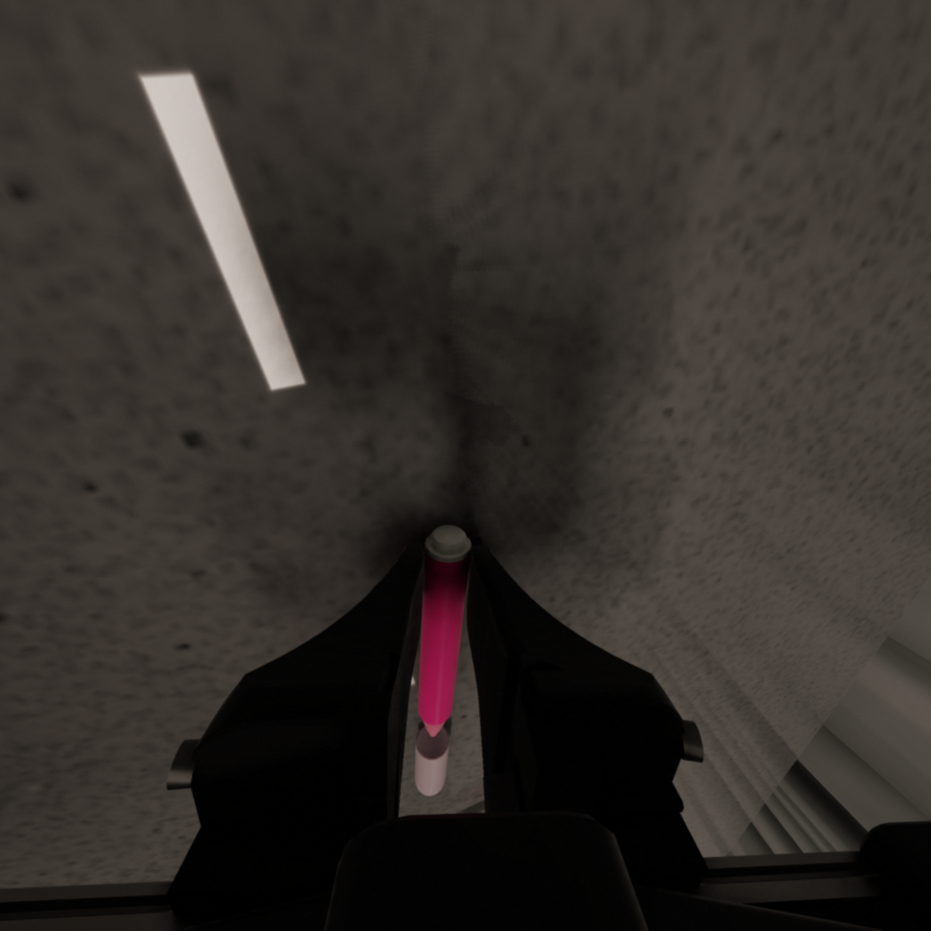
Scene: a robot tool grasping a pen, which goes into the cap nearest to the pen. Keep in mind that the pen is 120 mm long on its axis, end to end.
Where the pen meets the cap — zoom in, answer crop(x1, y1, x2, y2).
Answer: crop(380, 700, 480, 800)
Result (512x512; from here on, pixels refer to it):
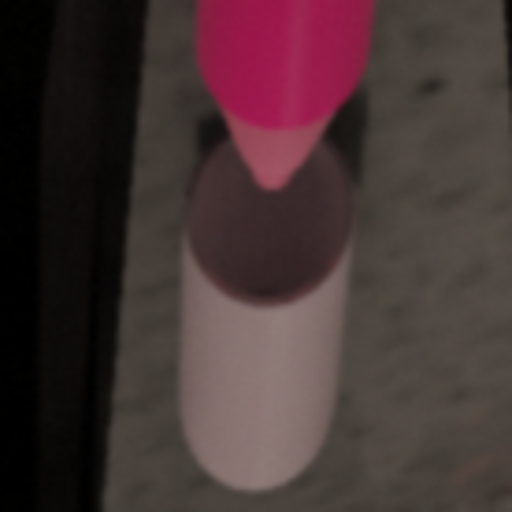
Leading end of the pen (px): (272, 173)
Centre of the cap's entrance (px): (270, 205)
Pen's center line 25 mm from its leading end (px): (284, 18)
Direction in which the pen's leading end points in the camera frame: [-0.09, 0.89, 0.44]
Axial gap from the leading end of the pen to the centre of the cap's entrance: 1 mm
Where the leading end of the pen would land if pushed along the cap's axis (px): (271, 181)
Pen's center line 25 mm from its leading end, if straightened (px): (282, 18)
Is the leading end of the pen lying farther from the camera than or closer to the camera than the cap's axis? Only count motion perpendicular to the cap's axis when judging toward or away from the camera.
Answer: Farther
